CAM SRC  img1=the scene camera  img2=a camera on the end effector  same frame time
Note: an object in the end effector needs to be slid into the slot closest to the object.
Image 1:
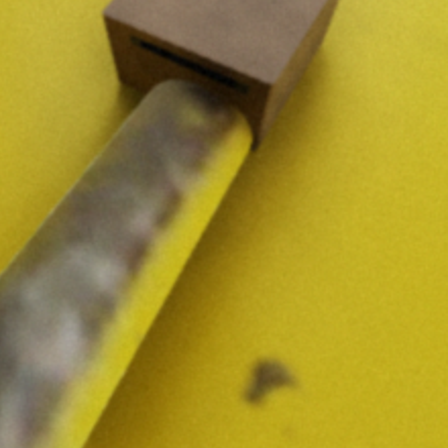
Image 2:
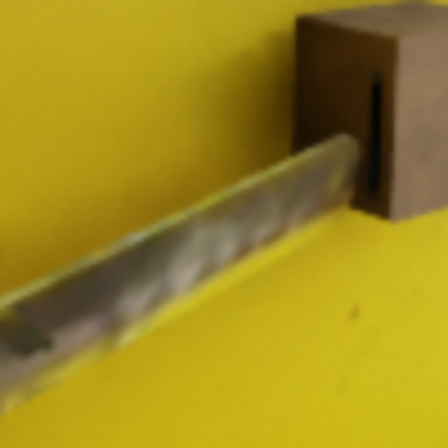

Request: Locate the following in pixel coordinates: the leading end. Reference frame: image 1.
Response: x=213, y=96

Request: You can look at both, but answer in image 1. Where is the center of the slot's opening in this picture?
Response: x=184, y=62

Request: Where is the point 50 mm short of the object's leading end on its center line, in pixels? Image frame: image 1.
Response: x=25, y=361

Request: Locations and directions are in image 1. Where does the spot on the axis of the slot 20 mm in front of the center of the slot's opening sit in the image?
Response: x=120, y=148

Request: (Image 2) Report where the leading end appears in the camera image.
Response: x=353, y=172

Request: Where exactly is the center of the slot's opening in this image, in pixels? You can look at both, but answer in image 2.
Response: x=375, y=136

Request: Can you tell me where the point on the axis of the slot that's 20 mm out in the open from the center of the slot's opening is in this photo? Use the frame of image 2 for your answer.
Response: x=284, y=156

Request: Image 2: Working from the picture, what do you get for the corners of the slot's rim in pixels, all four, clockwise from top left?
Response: x=372, y=82, x=382, y=85, x=378, y=189, x=368, y=186

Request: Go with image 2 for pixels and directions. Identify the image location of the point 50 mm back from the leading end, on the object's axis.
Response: x=167, y=268

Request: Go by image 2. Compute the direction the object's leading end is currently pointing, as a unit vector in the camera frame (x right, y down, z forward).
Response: [0.55, -0.23, 0.80]

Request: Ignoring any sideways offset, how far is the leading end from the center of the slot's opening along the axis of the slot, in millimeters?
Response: 2 mm

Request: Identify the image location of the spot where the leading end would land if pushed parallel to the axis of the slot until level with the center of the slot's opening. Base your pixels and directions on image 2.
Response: x=362, y=169

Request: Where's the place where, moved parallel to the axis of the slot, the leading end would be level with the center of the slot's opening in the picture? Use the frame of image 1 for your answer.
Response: x=219, y=87

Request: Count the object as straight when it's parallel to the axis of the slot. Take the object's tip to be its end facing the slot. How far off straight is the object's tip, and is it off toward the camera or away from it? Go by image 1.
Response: 15.2°, away from the camera

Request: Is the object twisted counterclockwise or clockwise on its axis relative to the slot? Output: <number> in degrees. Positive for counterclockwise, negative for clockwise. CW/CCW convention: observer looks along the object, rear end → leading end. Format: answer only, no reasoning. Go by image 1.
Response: -11.1

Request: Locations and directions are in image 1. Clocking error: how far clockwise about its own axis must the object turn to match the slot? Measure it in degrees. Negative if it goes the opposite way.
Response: -11.1

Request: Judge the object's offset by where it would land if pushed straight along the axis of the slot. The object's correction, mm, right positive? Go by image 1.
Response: -7 mm

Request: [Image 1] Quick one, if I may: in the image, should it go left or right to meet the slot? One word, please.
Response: left
